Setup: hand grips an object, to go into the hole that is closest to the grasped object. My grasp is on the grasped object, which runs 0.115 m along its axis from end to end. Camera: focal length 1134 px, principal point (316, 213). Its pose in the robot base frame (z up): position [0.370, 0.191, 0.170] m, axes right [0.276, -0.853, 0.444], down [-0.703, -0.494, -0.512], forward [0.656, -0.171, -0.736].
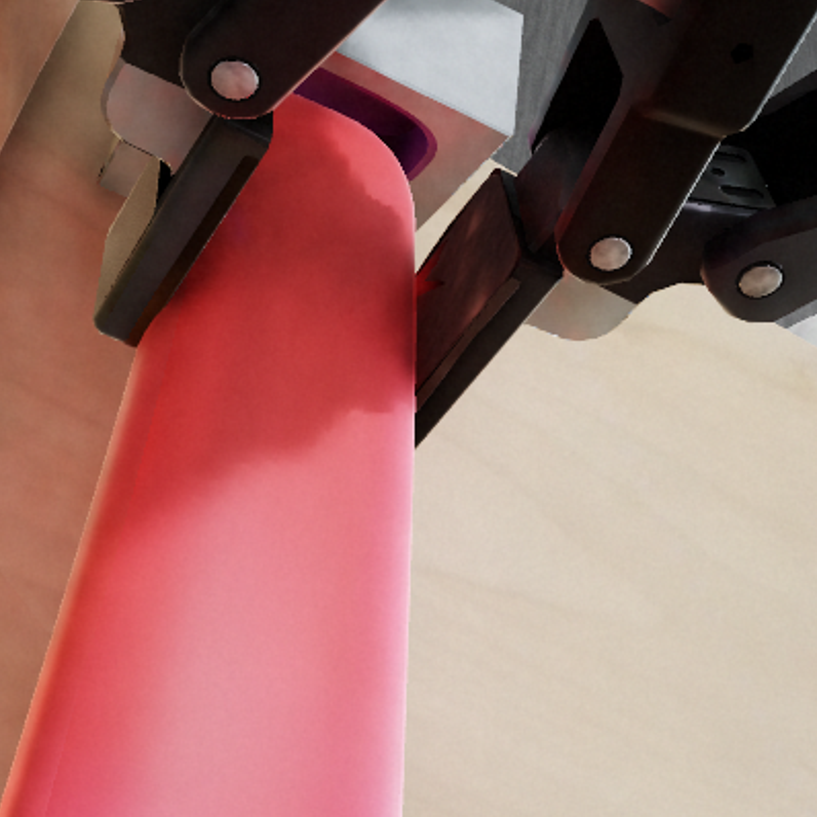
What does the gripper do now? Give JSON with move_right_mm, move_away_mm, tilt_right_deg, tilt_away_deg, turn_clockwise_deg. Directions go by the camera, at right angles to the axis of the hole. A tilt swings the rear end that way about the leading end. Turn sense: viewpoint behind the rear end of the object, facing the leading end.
{"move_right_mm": 1.8, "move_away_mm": 0.7, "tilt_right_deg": -3, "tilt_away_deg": 3, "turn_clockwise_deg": 0}

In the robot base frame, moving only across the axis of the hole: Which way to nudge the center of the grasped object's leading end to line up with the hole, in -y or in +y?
-y

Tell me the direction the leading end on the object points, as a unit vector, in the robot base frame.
[0.98, 0.16, -0.07]

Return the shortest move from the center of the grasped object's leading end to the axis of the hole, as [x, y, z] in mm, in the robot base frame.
[0.2, -1.9, -0.1]

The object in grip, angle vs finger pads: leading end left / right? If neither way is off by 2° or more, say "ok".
ok

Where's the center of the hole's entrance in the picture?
(321, 120)

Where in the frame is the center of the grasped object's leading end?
(309, 124)

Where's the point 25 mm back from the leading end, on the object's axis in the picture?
(291, 239)

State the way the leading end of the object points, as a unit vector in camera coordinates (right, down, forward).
[0.10, -0.73, 0.67]

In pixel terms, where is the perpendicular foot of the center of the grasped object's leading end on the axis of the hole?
(319, 130)

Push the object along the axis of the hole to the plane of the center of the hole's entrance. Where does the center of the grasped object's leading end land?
(311, 114)
